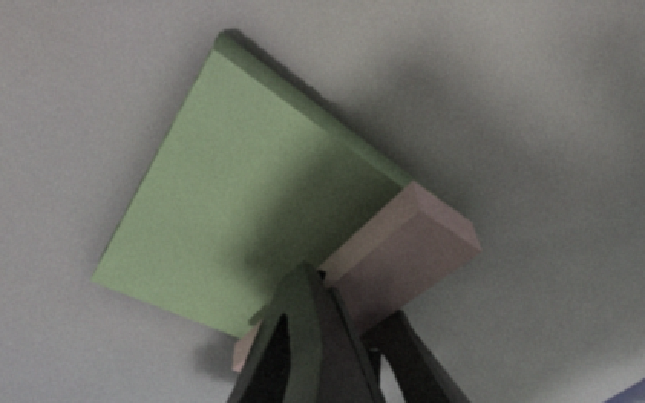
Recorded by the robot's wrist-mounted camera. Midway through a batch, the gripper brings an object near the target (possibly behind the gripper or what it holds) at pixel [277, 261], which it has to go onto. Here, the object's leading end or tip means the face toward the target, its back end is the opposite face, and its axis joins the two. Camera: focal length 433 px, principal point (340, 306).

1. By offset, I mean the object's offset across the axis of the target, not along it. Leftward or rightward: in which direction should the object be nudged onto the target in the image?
Leftward
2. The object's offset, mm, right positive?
16 mm
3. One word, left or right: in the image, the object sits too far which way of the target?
right
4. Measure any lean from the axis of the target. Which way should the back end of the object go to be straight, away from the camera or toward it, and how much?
Toward the camera, 3 degrees.
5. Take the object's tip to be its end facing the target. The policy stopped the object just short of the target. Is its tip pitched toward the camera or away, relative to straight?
Its tip is pitched toward the camera.
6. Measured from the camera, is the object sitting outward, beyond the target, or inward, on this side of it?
Outward
